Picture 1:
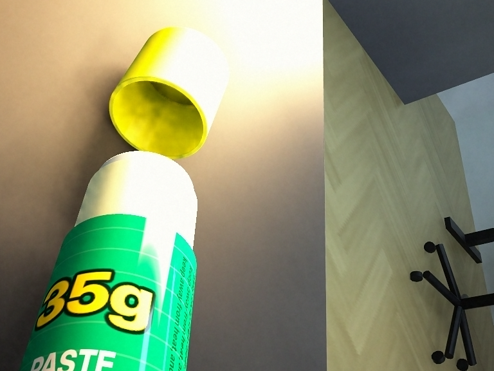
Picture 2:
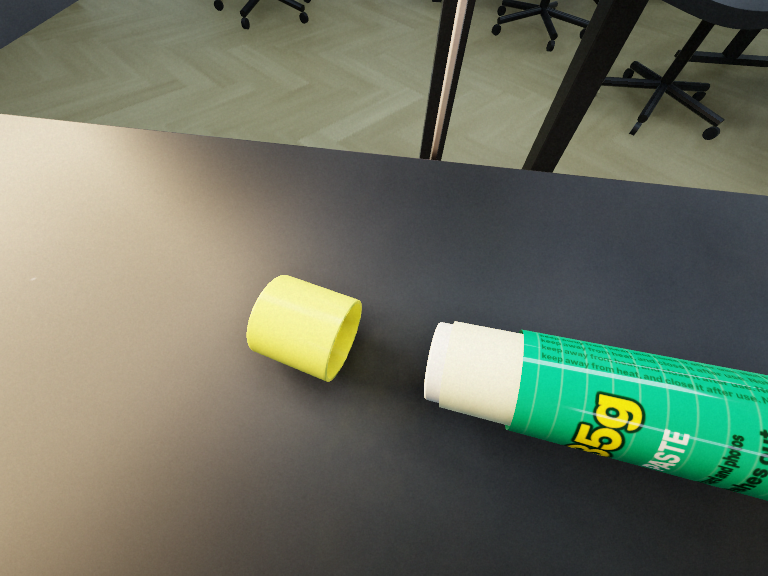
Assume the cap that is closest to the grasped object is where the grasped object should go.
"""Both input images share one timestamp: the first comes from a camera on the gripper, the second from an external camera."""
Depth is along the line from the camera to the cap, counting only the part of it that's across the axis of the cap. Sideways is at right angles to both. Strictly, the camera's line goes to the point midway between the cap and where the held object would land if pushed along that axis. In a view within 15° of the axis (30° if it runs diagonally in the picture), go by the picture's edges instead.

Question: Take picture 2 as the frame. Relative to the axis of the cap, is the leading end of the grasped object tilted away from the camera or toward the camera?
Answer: Away

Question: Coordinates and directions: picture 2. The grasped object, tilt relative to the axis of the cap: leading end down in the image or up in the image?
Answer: Down

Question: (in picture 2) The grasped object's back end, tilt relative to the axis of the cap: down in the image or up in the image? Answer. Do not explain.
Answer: Up

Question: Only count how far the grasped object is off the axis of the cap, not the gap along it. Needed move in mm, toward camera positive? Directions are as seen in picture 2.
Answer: -6 mm

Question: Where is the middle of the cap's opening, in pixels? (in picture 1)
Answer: (157, 120)

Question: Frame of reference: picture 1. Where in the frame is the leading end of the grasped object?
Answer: (145, 188)

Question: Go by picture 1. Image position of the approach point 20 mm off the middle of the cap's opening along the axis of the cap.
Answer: (134, 165)

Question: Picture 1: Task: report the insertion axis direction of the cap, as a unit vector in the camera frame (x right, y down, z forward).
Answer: [0.21, -0.68, 0.70]

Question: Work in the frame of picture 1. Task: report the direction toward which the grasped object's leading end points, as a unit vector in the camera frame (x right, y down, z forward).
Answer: [0.01, -0.66, 0.75]

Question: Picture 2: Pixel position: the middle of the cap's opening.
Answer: (345, 340)

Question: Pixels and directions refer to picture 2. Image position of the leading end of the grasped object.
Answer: (432, 359)

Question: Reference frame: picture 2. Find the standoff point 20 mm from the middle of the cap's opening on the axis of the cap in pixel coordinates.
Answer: (398, 360)

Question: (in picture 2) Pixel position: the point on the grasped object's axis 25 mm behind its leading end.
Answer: (514, 378)

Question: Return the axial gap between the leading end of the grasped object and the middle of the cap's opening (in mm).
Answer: 30

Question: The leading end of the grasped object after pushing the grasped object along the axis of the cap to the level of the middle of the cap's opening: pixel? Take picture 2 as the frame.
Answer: (345, 327)

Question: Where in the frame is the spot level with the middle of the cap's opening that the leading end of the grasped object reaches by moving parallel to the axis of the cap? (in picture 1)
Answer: (180, 116)

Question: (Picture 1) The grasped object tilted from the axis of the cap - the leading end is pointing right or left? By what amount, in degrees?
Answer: 9° left

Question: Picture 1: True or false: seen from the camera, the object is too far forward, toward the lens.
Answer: True
